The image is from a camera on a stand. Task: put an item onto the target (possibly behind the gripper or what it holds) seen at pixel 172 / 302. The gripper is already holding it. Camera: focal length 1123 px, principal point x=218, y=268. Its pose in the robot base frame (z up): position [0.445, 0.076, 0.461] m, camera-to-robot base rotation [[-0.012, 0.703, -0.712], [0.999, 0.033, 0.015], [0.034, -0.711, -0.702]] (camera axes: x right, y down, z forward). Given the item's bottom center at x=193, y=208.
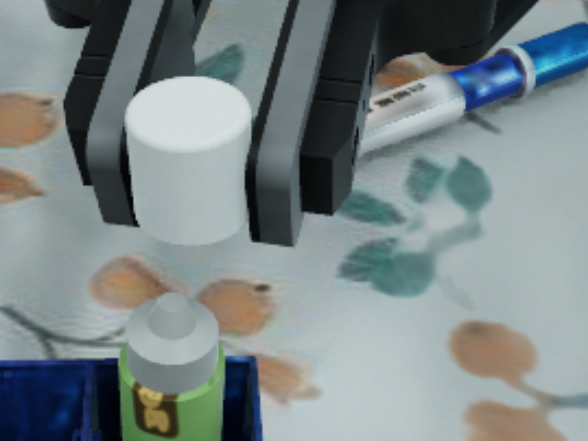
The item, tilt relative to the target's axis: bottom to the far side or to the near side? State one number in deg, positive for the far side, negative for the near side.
-2.2

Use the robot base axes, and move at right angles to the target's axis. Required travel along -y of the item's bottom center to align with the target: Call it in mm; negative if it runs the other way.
+3

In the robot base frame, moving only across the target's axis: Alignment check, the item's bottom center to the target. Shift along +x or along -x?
+x

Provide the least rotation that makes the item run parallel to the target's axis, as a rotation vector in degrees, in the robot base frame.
[-4, 2, 0]

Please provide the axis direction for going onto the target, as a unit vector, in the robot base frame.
[0.00, 0.00, -1.00]

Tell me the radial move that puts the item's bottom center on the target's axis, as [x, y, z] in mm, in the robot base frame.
[4.4, -3.0, 0.0]

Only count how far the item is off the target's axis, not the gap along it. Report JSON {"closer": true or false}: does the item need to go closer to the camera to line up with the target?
{"closer": true}

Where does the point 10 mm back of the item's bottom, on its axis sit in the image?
x=190, y=155

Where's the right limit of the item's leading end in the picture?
x=252, y=206

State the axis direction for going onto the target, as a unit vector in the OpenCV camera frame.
[-0.03, 0.71, 0.70]

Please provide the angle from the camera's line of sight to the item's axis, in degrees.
50.7

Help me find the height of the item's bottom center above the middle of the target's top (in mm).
16

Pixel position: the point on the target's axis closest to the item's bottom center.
x=172, y=227

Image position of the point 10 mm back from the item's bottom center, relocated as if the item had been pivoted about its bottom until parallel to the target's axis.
x=195, y=157

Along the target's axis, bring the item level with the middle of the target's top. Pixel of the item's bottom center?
x=191, y=283
